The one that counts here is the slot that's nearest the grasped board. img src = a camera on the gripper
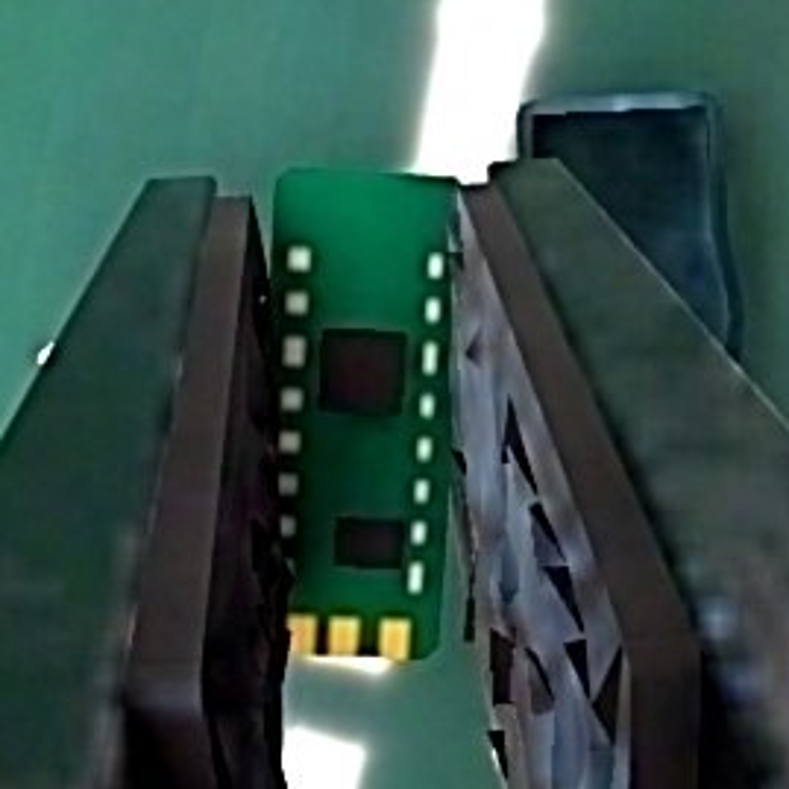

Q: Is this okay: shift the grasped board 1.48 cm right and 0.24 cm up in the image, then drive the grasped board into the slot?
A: Not yet. Swing the grasped board's back end 14° left and 3° down in the image, pivoting on its leading end. Then make that move, and slide it straight in.
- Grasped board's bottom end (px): (358, 418)
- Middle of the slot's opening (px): (628, 321)
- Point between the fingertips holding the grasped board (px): (362, 381)
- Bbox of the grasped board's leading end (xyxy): [252, 166, 467, 653]
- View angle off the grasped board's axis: 10°
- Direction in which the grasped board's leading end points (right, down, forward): [0.00, -0.03, 1.00]

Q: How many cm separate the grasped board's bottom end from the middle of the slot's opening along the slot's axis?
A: Can't tell exactly when looking along the axis: about 2.00 to 3.10 cm. A look from the side would settle it.
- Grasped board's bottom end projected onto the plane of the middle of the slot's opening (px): (429, 347)
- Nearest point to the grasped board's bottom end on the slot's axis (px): (615, 387)
